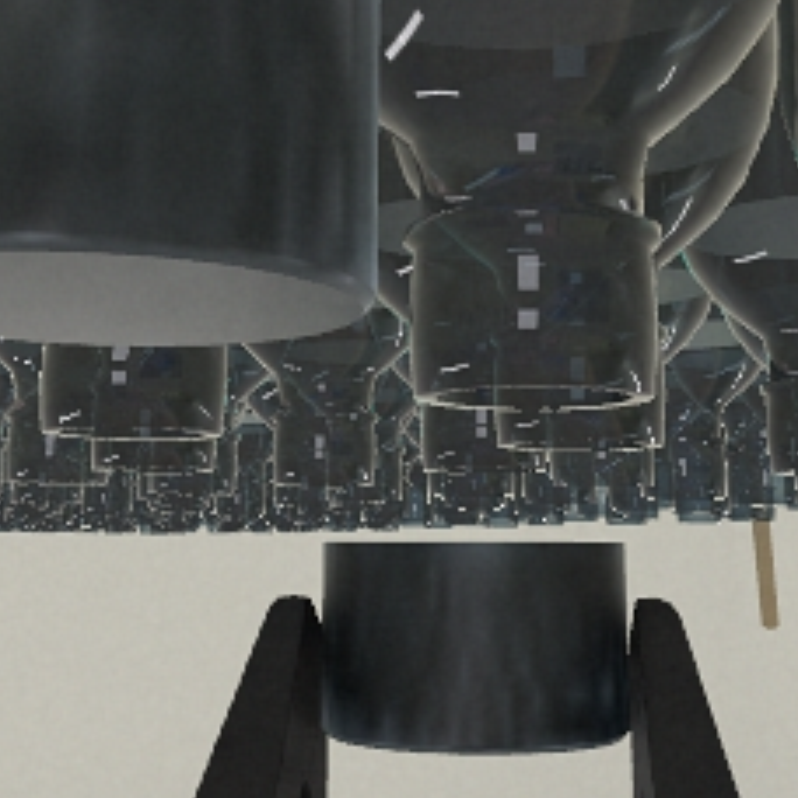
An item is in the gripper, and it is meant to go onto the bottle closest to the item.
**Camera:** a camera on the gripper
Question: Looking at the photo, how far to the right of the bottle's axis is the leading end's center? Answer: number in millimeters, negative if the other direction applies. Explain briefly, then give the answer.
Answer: Leading end at [473, 542], bottle at [532, 398]
Gap along the axis ≈ 14.4 mm
Pushed straight on, it lands at [472, 388]
Its miss has a component of 60.3 px to the left
Scale that way ≈ 10.17 px/mm
Offset = 60.3 / 10.17 = 5.9 mm
Answer: -5.9
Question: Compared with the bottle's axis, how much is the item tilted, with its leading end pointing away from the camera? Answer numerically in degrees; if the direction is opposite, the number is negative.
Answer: 0
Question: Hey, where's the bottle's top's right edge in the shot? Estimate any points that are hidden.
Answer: [655, 398]
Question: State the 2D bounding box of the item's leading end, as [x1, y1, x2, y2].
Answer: [324, 541, 622, 543]
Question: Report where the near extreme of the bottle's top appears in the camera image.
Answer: [535, 384]
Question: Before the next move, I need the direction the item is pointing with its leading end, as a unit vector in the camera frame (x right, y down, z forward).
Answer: [0.00, -0.98, 0.21]
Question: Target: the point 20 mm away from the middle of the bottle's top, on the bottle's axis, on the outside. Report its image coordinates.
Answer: [535, 601]
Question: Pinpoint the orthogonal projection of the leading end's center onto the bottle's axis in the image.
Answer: [534, 543]
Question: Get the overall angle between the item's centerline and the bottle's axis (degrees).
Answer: 0°
